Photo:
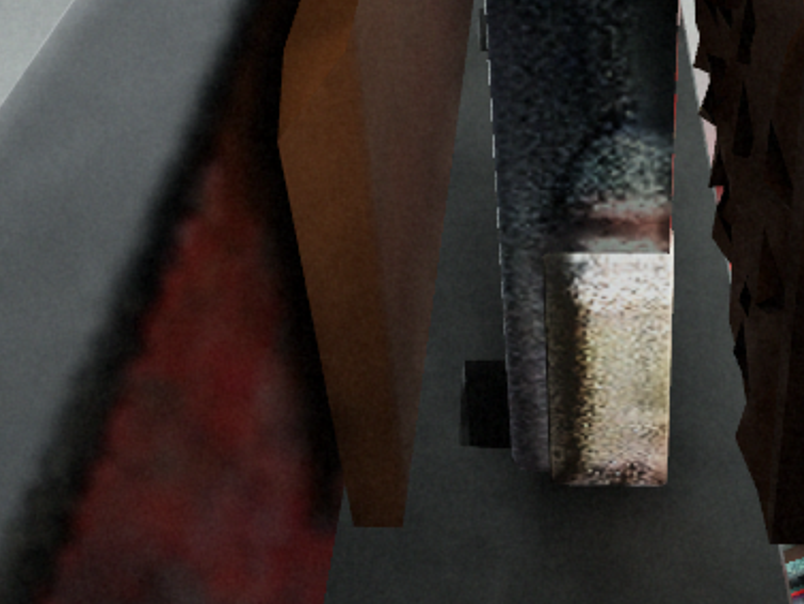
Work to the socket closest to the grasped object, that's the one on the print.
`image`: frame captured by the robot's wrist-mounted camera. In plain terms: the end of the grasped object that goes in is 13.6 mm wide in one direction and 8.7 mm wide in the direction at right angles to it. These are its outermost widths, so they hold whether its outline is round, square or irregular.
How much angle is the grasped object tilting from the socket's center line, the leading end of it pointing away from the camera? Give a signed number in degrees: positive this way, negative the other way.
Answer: 0

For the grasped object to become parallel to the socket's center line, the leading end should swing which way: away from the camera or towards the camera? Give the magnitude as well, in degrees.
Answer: 0°

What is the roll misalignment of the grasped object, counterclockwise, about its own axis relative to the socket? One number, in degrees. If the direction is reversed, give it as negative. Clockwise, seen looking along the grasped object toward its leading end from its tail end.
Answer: -2

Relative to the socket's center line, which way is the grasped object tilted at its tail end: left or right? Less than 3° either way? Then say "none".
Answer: none

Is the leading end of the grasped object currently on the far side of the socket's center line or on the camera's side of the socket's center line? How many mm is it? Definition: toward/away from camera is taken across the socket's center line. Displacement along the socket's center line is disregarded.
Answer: 5 mm to the camera's side

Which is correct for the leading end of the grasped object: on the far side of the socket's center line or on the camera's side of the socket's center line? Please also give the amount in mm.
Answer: 5 mm to the camera's side

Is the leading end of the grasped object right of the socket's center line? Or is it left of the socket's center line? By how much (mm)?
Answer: 5 mm right
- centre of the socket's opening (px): [536, 401]
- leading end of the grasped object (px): [591, 447]
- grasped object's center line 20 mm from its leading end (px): [589, 289]
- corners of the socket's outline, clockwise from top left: [462, 360], [610, 357], [616, 445], [458, 449]
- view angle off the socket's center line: 37°

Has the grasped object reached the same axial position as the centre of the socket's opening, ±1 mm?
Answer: yes
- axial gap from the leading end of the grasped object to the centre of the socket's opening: 1 mm
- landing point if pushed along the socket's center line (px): [591, 451]
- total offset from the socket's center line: 7 mm
